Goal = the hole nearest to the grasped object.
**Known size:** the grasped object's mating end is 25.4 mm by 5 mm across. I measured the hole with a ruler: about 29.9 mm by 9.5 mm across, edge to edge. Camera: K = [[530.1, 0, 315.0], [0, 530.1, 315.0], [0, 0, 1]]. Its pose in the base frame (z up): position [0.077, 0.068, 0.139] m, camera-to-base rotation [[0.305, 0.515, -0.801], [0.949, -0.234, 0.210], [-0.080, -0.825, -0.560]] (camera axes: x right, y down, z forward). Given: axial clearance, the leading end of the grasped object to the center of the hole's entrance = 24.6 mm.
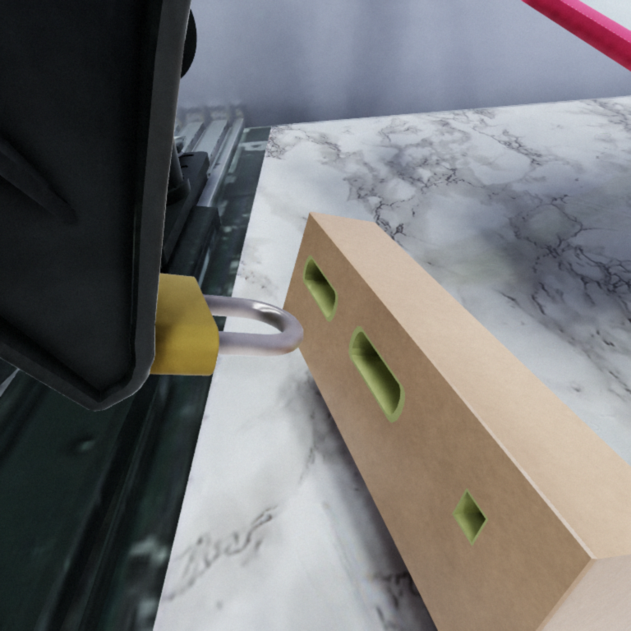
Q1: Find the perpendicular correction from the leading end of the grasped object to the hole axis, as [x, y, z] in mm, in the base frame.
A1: [0.4, -4.1, -10.7]

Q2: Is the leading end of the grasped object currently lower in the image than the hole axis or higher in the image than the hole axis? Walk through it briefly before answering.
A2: Leading end at (300, 328), hole at (374, 370)
Gap along the axis ≈ 24.6 mm
Pushed straight in, it lands at (387, 335)
Its miss has a component of 36.4 px up in the image
Scale that way ≈ 3.73 px/mm
Offset = 36.4 / 3.73 = 9.8 mm
Answer: Higher

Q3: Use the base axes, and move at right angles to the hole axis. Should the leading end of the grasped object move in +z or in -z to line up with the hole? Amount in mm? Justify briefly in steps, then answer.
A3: Move down in the image ≈ 9.8 mm, along [0.55, -0.30, -0.78]
Move away from the camera ≈ 5.9 mm, along [-0.84, -0.20, -0.51]
z: 9.8 × -0.78 + 5.9 × -0.51 = -10.7 mm
Answer: 10.7 mm -z

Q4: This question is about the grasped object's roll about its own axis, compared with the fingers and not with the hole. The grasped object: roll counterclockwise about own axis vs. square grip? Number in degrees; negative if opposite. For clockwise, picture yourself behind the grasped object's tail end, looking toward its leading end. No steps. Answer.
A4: 7

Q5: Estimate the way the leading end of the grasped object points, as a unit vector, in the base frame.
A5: [-0.02, 0.93, -0.37]

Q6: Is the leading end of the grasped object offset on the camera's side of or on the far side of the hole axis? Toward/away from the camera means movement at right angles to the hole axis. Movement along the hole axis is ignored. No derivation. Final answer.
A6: Camera's side

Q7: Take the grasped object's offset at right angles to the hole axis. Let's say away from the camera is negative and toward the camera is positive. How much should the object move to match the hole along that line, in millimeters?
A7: -5.9 mm

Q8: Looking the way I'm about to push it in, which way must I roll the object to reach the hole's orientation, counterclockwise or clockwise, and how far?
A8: Clockwise, 7°.

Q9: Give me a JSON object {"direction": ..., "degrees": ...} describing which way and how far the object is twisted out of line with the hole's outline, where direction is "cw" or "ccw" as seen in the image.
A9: {"direction": "ccw", "degrees": 7}

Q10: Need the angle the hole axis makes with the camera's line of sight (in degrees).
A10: 60

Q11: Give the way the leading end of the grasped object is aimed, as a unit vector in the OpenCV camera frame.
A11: [0.91, 0.08, 0.42]

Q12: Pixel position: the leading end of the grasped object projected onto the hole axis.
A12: (289, 367)

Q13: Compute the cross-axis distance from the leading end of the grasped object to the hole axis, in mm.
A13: 11.4
